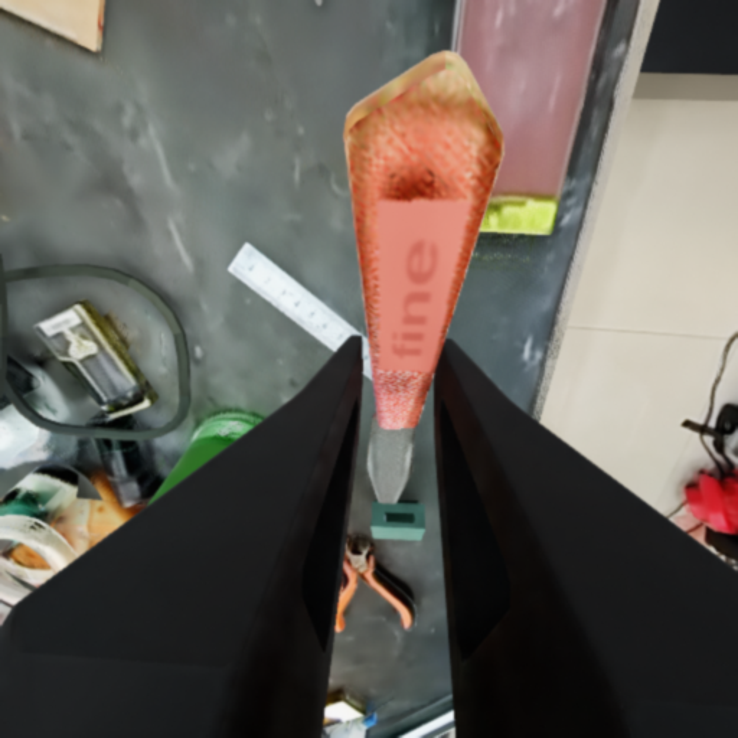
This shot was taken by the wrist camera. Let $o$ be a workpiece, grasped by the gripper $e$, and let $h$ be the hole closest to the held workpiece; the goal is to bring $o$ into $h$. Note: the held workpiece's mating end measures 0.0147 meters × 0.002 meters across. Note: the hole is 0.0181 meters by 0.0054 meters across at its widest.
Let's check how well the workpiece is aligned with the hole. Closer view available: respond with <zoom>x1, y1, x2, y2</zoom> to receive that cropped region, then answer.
<zoom>290, 440, 440, 590</zoom>
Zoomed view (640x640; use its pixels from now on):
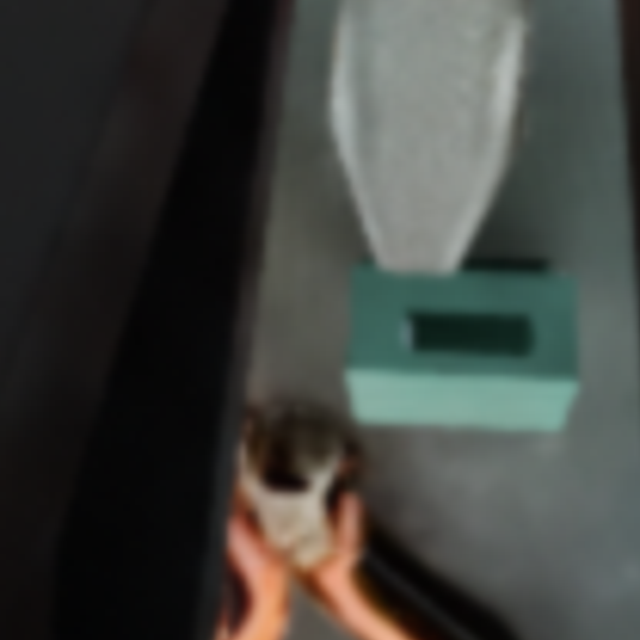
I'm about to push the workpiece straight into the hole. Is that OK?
No. Move the workpiece 0.7 cm right. Then push it straight in.
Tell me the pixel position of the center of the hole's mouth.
(468, 333)
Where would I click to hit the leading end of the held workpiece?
(416, 266)
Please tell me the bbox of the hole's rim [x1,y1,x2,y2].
[403, 310, 534, 356]
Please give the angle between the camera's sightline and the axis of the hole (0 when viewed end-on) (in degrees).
12
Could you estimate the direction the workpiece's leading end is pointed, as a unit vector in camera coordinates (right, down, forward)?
[0.01, 0.55, 0.83]
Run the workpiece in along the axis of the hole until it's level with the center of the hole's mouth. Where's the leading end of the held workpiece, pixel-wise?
(417, 339)
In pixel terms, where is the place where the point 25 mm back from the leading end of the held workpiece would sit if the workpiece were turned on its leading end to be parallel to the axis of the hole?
(415, 206)
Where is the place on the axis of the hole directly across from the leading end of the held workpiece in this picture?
(476, 259)
